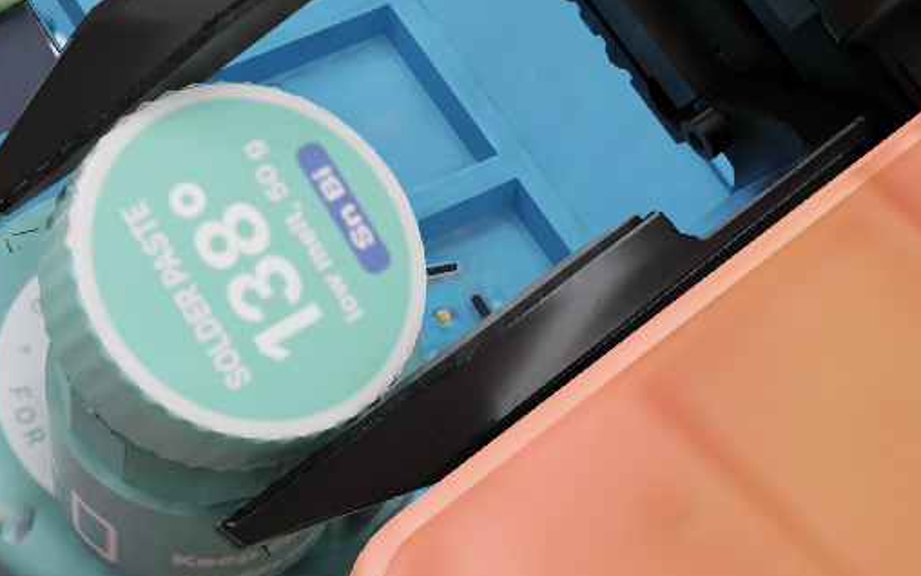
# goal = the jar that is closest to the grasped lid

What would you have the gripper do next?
Swing the grasped lid's back end 17 degrees left and 13 degrees away from the camera, pivoting on its bottom. Then push it straight on.
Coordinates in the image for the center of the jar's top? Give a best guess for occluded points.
(208, 333)
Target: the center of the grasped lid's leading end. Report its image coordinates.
(215, 293)
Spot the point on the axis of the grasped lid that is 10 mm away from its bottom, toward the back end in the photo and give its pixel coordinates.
(247, 263)
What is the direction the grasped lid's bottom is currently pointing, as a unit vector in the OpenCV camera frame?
[-0.37, 0.25, 0.89]
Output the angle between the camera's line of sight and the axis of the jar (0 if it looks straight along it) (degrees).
31 degrees
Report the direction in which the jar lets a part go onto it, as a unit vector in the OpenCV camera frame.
[-0.10, 0.49, 0.86]
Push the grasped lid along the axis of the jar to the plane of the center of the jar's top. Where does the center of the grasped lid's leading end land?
(211, 335)
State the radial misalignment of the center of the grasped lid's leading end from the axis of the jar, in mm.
0.4 mm
